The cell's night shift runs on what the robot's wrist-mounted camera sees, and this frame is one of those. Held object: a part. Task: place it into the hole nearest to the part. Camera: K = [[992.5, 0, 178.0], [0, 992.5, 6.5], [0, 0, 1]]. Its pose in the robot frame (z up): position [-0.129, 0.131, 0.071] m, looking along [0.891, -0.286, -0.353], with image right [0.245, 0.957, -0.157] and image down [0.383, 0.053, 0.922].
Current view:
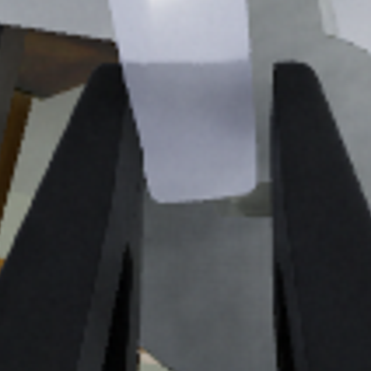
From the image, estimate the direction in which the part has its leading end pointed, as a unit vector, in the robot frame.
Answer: [0.98, -0.20, 0.11]
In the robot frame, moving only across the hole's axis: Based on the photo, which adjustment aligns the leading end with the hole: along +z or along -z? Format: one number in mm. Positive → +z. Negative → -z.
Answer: -3.4
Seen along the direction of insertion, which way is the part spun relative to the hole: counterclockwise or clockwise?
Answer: It's spun counterclockwise.
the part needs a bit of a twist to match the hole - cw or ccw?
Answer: cw
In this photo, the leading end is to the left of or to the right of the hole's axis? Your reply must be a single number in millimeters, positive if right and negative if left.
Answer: -4.5
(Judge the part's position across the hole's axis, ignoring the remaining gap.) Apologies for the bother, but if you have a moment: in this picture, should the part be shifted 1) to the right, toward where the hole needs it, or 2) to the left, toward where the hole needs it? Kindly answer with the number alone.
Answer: 1
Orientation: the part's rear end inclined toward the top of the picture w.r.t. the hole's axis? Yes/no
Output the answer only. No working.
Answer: yes
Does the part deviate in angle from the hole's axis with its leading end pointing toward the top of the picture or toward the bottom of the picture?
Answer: down
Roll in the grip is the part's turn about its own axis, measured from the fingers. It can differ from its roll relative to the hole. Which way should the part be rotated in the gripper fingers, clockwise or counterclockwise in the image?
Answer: Clockwise
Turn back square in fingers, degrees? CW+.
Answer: +6°
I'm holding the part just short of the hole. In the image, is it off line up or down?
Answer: down
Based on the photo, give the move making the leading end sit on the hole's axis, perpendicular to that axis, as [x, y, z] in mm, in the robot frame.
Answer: [0.0, 4.0, -3.4]
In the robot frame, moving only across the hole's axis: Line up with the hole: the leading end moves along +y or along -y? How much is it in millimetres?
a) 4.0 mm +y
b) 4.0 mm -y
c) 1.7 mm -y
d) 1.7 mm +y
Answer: a
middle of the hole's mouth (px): (264, 199)
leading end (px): (203, 193)
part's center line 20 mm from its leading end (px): (200, 134)
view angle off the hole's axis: 15°
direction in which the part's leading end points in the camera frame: [0.04, 0.46, 0.89]
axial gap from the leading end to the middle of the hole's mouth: 17.5 mm
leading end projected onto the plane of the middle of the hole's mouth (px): (232, 221)
